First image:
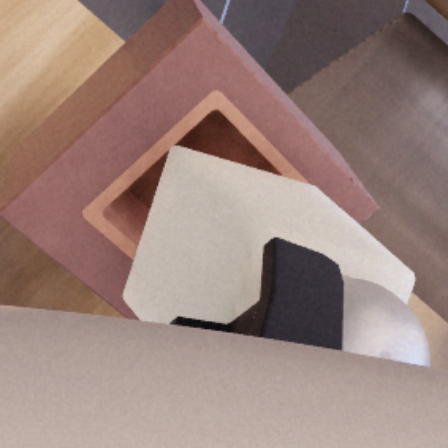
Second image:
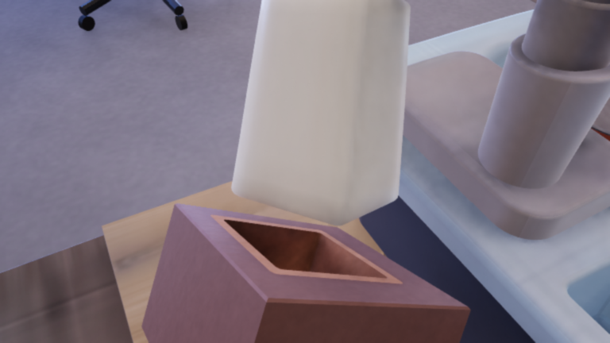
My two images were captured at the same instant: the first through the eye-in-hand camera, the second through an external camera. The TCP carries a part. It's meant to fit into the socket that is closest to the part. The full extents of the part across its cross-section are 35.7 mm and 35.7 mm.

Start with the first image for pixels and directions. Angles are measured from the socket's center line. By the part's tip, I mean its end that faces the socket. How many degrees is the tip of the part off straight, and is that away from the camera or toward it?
6°, away from the camera
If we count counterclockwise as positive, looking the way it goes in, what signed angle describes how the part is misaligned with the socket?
27°
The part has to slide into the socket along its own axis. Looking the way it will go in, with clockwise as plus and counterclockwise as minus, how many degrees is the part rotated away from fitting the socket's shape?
-27°
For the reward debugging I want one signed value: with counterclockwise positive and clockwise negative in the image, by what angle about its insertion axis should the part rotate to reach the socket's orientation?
-27°
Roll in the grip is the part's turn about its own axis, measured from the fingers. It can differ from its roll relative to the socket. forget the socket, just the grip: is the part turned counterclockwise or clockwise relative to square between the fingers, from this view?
counterclockwise
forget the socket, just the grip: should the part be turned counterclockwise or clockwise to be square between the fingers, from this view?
clockwise
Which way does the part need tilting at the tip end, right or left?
Right
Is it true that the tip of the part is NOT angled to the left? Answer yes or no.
no
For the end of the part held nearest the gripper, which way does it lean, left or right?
right
